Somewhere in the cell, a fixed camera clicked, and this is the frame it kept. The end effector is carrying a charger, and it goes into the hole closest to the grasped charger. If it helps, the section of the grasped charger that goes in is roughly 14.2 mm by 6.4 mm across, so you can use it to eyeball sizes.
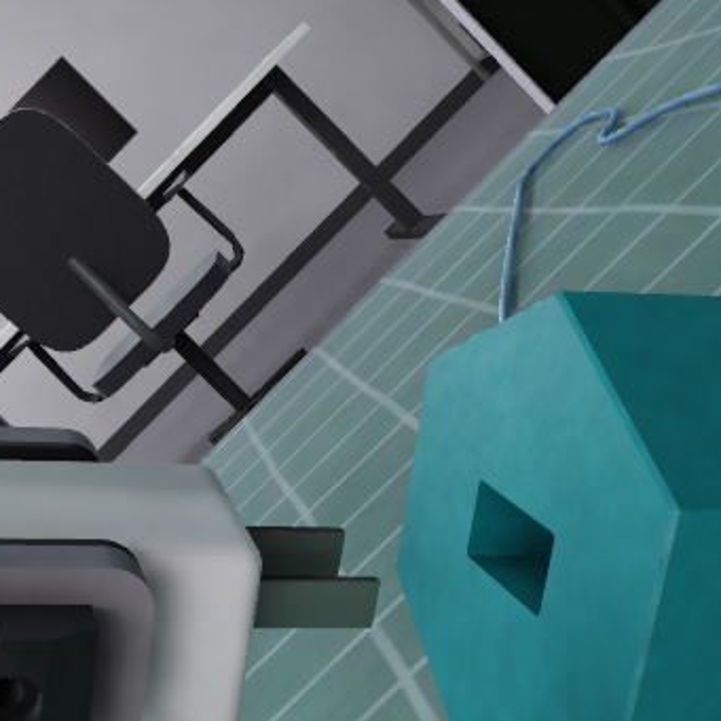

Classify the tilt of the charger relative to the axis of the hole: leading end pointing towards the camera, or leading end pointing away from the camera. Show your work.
Leading end at (357, 576)
20 mm back along its center line: (194, 575)
If it were straight, that would be at (197, 579)
The difference has a component of 3.3 px away from the camera
At about 2.58 px/mm, that's 3.3 / 2.58 = 1.3 mm
Its tail end leans asin(1.3 / 20) = 4° that way, so its leading end points towards the camera
Final answer: Towards

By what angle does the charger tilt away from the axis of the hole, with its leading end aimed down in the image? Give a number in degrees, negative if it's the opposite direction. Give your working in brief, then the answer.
Leading end at (357, 576)
20 mm back along its center line: (194, 575)
If it were straight, that would be at (197, 579)
The difference has a component of 4.8 px up in the image
At about 8.65 px/mm, that's 4.8 / 8.65 = 0.6 mm
Its tail end leans asin(0.6 / 20) = 2° that way, so its leading end points down in the image
Final answer: 2

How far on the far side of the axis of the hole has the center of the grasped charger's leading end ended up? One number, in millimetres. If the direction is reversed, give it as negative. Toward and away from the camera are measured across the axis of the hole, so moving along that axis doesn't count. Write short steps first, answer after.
Leading end at (357, 576), hole at (508, 545)
Gap along the axis ≈ 23.9 mm
Pushed straight in, it lands at (536, 572)
Its miss has a component of 26.6 px towards the camera
Scale that way ≈ 4.26 px/mm
Offset = 26.6 / 4.26 = 6.2 mm
Final answer: -6.2

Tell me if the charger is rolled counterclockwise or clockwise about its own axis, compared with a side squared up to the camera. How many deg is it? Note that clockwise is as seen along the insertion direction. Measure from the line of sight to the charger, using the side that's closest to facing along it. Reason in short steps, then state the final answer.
Across its leading end, its midline runs from (353, 600) to (361, 552)
Square to the camera, that would run from (358, 603) to (357, 549)
So it's rolled about 28° clockwise
Final answer: Clockwise, 28 degrees
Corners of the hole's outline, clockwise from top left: (480, 478), (555, 534), (538, 618), (466, 554)
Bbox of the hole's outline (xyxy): [466, 478, 555, 618]
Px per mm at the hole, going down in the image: 7.8
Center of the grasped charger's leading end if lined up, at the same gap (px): (335, 548)
